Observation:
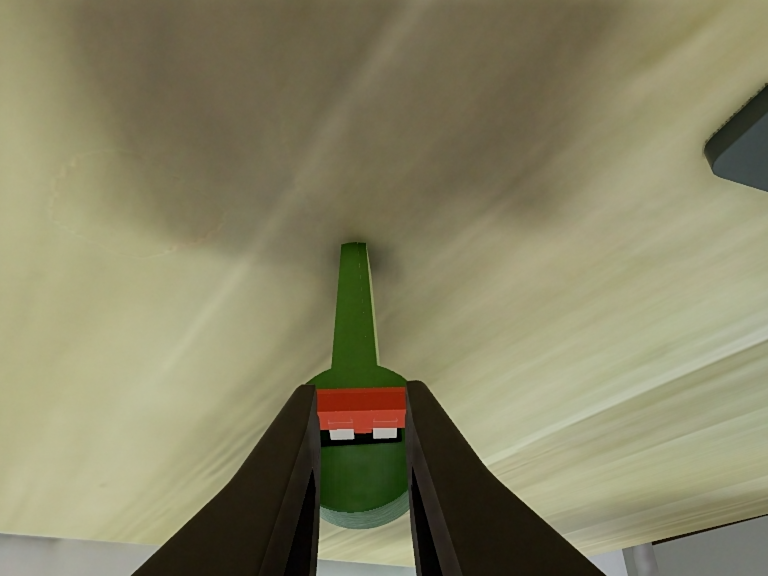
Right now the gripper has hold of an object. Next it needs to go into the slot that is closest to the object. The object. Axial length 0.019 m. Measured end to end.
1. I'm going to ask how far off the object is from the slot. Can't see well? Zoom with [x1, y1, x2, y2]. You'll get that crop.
[230, 320, 430, 520]
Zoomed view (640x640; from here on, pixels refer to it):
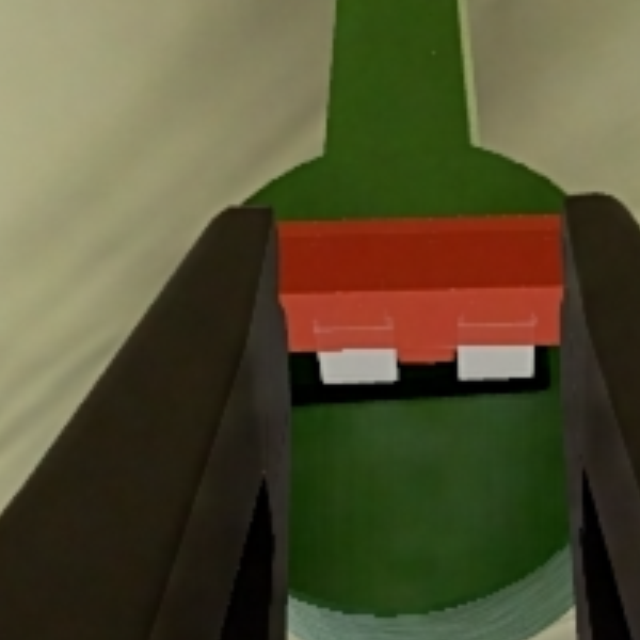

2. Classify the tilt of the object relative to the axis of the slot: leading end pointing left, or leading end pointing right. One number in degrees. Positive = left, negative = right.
5

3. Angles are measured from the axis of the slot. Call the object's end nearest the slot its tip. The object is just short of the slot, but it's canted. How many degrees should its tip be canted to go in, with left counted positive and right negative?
-5°

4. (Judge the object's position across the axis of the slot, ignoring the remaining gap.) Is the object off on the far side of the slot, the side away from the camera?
No

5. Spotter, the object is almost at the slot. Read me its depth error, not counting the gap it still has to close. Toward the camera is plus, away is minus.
+2.3 mm

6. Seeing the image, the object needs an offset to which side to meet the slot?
The left

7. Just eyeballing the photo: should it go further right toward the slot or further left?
It should go further left.
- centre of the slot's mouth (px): [397, 357]
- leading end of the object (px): [428, 376]
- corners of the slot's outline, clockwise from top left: [250, 324], [546, 306], [550, 390], [246, 408]
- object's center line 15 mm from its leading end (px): [422, 283]
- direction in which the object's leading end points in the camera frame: [-0.01, 0.56, 0.83]
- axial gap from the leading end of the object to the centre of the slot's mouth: 1.1 mm
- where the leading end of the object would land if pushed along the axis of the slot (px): [429, 382]
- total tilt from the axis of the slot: 5 deg
